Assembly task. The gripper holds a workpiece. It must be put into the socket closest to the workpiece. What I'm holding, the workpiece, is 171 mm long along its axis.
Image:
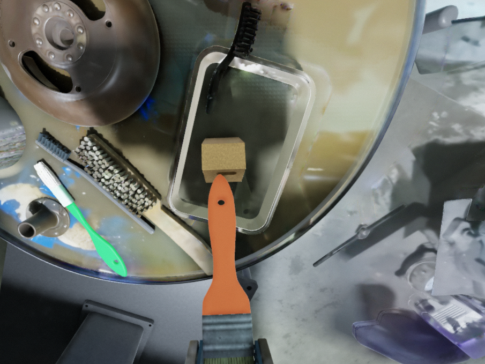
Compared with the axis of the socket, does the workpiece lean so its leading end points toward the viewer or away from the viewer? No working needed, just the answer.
Away
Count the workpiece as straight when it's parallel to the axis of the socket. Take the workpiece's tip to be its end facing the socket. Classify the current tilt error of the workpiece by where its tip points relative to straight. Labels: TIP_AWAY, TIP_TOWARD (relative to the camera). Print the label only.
TIP_AWAY
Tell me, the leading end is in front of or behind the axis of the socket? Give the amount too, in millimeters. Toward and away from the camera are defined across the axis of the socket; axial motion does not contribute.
Unclear from this view: somewhere between 4.0 mm in front and 10.0 mm behind. A closer look or another angle would help.
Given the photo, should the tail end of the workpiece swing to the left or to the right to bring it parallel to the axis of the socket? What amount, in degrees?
1 deg left
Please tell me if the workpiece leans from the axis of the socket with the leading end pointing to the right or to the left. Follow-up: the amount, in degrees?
1 deg left
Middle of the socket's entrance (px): x=226, y=173
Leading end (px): x=219, y=175
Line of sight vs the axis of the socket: 74 deg
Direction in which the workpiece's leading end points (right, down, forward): [-0.04, -0.93, 0.37]
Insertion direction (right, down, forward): [-0.03, -0.98, 0.19]
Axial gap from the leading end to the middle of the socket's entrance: 1.4 mm
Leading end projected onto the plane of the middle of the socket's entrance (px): x=219, y=173
